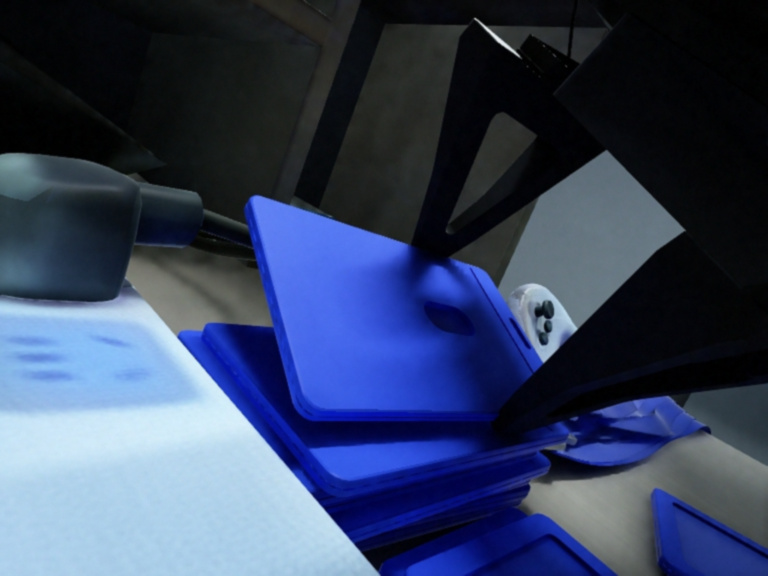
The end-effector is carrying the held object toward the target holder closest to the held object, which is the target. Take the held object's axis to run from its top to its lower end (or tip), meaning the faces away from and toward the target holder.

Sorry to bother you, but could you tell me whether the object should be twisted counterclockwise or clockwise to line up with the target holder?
Counterclockwise

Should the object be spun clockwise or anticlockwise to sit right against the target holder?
anticlockwise

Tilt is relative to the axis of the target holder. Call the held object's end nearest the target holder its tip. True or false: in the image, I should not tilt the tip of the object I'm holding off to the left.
True

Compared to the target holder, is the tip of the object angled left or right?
Left.

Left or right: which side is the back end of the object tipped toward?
Right

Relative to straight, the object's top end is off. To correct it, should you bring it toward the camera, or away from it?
away

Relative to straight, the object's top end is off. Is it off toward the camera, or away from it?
toward

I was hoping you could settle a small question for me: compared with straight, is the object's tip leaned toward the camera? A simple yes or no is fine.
No

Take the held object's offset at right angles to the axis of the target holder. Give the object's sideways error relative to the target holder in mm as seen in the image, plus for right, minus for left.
-4 mm

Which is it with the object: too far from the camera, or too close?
Too far from the camera, 3 mm.

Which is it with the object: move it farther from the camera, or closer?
Move it closer to the camera, 3 mm.

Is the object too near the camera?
No
